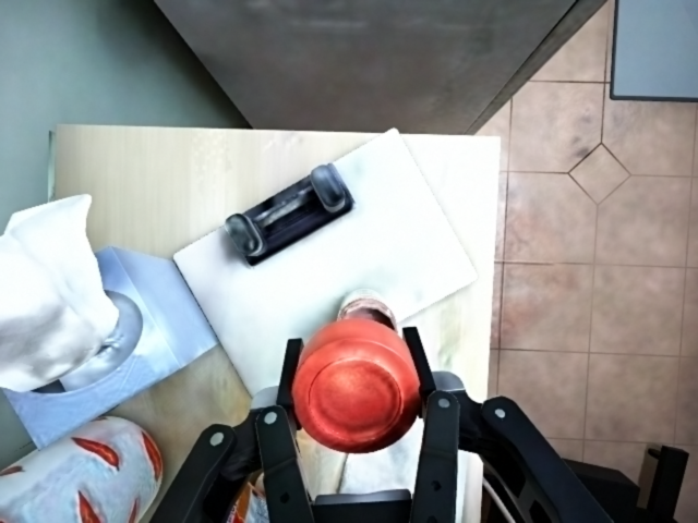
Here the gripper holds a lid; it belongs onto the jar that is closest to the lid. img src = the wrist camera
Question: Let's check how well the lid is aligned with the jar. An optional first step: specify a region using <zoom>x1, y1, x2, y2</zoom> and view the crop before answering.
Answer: <zoom>220, 170, 500, 450</zoom>
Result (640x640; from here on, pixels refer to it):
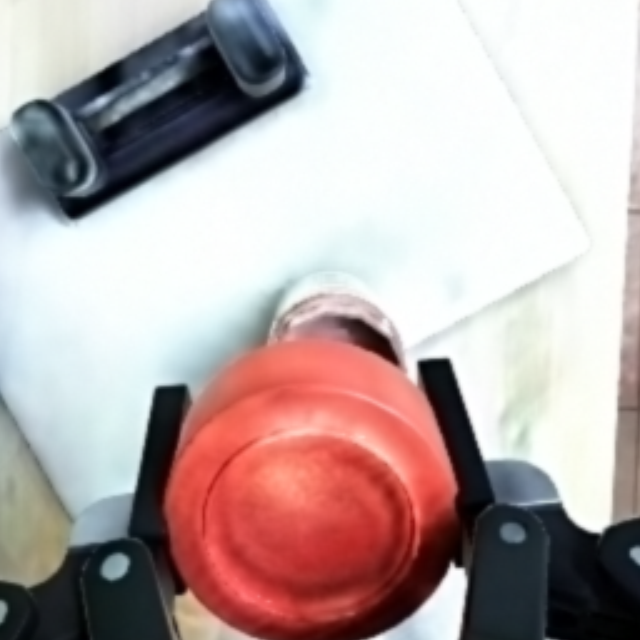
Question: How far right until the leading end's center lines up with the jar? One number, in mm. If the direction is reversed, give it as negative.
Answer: 8.9
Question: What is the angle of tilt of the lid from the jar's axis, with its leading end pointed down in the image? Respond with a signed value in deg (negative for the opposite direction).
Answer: -10
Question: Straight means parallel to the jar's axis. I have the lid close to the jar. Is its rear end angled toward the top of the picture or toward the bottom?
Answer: Bottom
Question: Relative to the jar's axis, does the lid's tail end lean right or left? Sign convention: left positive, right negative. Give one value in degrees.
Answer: 0
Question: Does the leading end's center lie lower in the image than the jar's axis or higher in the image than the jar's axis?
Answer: Higher
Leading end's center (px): (311,464)
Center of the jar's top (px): (337,380)
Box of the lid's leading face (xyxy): [178, 338, 445, 581]
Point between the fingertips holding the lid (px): (306,391)
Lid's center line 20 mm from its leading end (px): (311,525)
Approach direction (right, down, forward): [0.02, -0.03, 1.00]
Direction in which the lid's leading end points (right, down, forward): [0.02, -0.19, 0.98]
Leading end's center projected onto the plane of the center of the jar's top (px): (311,353)
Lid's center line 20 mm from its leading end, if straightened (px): (311,507)
